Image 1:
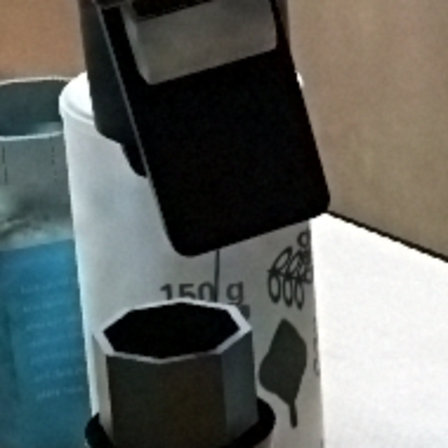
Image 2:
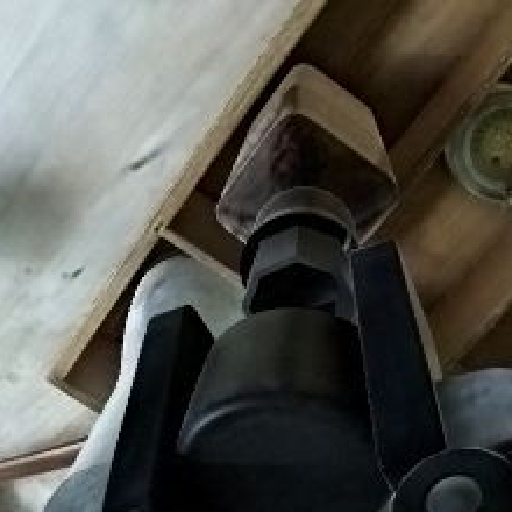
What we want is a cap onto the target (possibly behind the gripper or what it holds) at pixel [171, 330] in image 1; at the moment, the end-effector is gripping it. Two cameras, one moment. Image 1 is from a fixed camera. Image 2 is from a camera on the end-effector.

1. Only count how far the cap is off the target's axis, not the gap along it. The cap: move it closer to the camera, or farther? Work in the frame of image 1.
Farther
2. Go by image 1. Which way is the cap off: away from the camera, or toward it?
toward
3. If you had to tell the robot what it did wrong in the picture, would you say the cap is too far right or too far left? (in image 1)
I'd say it's too far right.
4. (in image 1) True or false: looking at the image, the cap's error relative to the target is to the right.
True
